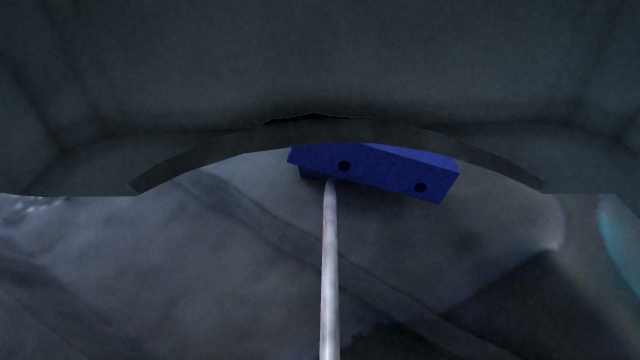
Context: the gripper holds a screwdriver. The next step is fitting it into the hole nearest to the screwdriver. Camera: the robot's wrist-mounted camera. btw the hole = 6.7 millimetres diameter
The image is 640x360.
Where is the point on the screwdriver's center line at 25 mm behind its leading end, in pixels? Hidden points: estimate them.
(330, 209)
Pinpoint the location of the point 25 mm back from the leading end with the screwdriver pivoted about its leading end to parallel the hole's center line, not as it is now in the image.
(329, 212)
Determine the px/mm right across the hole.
2.0
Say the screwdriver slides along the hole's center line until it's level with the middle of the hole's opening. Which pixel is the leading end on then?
(330, 170)
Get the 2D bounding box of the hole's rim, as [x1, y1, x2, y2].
[337, 160, 350, 171]
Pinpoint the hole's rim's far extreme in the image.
(344, 171)
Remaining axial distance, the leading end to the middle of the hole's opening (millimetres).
7.5 mm
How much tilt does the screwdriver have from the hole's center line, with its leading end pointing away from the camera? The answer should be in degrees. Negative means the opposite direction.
4
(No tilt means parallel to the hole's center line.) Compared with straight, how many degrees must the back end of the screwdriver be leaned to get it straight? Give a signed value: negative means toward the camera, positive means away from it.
+4°
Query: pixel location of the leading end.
(330, 178)
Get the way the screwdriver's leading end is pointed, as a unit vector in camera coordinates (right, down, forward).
[0.02, -0.54, 0.84]
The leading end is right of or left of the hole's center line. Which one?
Left
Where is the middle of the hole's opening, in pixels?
(344, 166)
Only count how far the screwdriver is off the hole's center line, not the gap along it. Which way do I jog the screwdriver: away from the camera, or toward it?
toward
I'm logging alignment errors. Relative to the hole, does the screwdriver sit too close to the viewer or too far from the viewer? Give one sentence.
It sits too far from the viewer.
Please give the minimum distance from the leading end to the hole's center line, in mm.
7.6
